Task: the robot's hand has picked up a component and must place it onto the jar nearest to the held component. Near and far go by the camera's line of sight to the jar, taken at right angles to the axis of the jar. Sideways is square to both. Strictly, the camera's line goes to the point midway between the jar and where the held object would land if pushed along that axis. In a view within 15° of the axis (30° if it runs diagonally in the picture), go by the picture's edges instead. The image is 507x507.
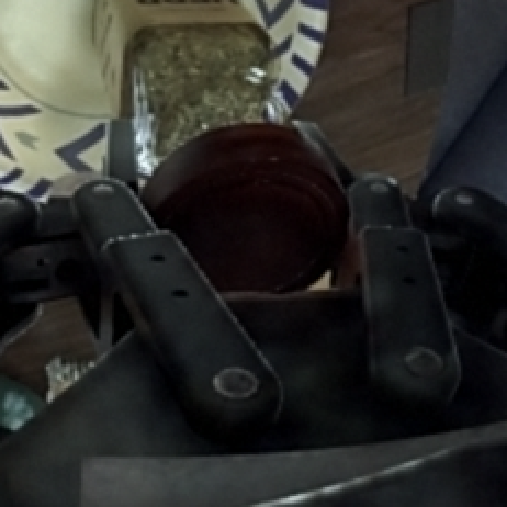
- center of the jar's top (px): [228, 157]
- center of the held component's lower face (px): [238, 205]
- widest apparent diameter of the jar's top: 148 px
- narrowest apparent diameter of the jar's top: 112 px
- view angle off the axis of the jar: 40°
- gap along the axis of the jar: 2.43 cm
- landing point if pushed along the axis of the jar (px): [207, 143]
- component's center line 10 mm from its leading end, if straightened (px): [253, 236]
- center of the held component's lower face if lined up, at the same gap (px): [260, 219]
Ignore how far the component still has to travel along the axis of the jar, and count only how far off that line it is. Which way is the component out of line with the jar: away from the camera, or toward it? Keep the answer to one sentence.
It is out of line toward the camera.
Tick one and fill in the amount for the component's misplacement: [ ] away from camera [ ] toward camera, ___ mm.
Toward camera, 7.0 mm
